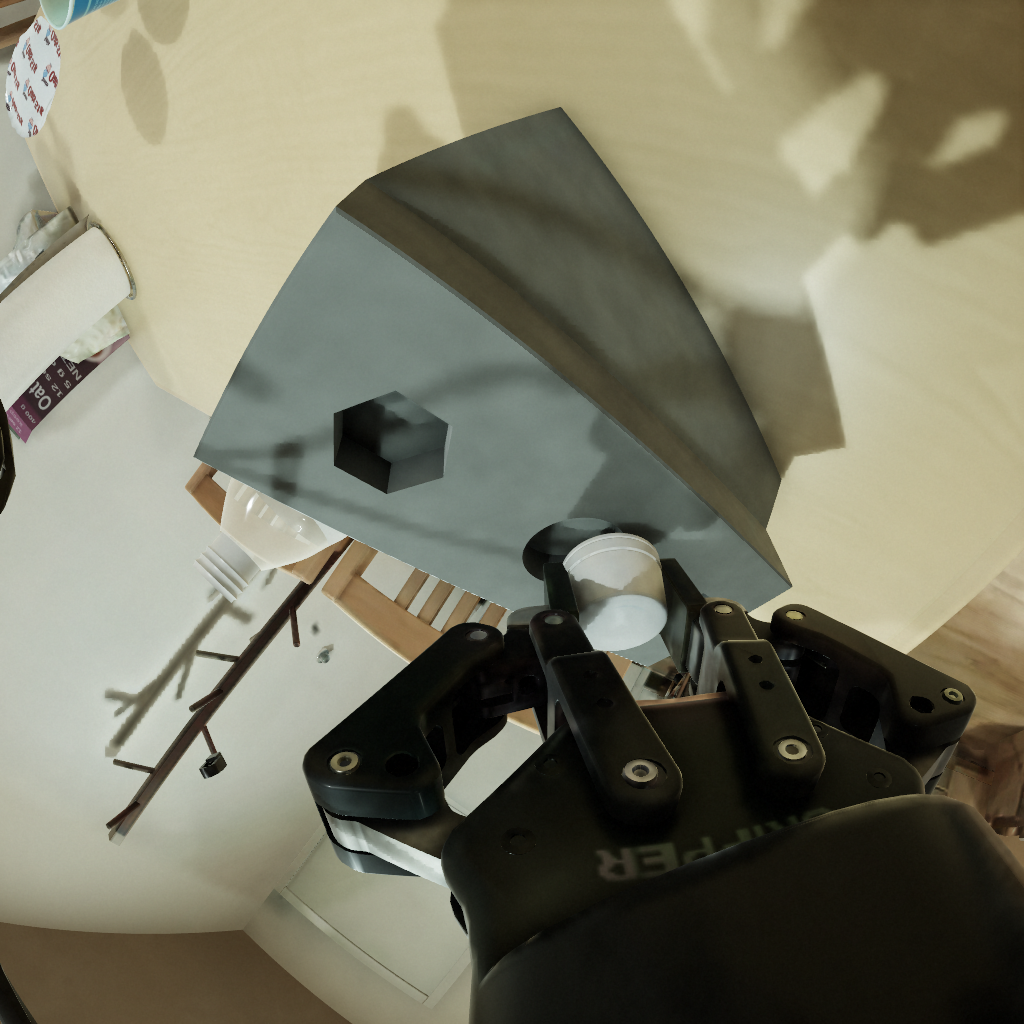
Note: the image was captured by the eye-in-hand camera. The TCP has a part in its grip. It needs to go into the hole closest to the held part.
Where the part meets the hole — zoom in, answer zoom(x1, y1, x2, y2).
zoom(480, 390, 790, 700)
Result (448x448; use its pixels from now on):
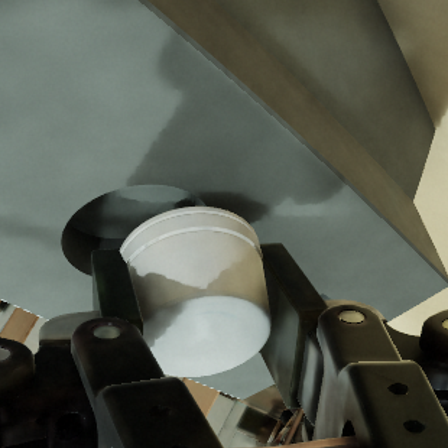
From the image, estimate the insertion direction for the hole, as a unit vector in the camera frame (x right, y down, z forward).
[-0.07, -0.72, 0.68]
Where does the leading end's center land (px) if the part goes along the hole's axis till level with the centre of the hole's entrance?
(180, 224)
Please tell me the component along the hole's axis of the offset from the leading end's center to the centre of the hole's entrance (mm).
9.9 mm
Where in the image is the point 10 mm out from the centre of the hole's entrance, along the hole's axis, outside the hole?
(143, 270)
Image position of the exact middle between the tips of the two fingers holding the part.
(185, 286)
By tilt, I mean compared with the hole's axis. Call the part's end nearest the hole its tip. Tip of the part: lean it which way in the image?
Left
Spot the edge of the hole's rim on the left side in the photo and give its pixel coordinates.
(63, 252)
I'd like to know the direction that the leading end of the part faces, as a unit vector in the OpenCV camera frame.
[-0.01, -0.66, 0.75]
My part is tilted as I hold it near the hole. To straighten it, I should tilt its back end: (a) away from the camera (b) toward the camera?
a
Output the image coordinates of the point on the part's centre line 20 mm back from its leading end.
(201, 327)
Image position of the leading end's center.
(188, 257)
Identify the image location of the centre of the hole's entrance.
(137, 236)
